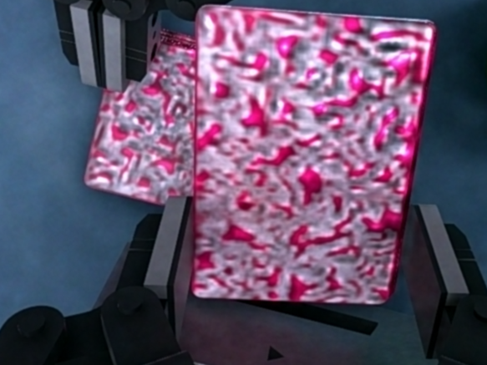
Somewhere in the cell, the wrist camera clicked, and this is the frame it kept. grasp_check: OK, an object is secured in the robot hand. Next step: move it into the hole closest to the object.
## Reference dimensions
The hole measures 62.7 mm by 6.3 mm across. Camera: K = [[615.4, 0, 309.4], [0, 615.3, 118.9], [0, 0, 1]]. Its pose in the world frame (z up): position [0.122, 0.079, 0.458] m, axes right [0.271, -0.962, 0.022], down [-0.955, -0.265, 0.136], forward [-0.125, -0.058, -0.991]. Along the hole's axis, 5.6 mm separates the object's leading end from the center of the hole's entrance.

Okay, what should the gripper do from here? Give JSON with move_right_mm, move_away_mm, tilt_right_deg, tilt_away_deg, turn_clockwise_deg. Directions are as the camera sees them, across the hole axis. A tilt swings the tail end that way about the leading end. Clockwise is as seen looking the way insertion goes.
{"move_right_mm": -3.3, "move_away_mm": 1.7, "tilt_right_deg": 11, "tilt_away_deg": -3, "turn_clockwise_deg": 6}
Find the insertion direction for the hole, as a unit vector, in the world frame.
[-0.93, 0.00, -0.36]
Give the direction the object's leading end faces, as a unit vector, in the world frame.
[-0.94, -0.19, -0.27]
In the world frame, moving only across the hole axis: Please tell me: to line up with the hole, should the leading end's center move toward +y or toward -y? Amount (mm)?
+y, 3.0 mm
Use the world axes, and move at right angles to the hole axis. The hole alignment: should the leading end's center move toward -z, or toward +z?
-z
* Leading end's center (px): (295, 299)
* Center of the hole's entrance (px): (282, 305)
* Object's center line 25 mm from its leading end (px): (301, 230)
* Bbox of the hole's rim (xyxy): [181, 276, 378, 333]
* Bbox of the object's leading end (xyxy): [197, 291, 388, 307]
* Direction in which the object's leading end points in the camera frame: [-0.08, 0.91, 0.40]
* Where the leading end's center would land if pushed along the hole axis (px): (290, 312)
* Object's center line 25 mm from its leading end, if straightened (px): (317, 237)
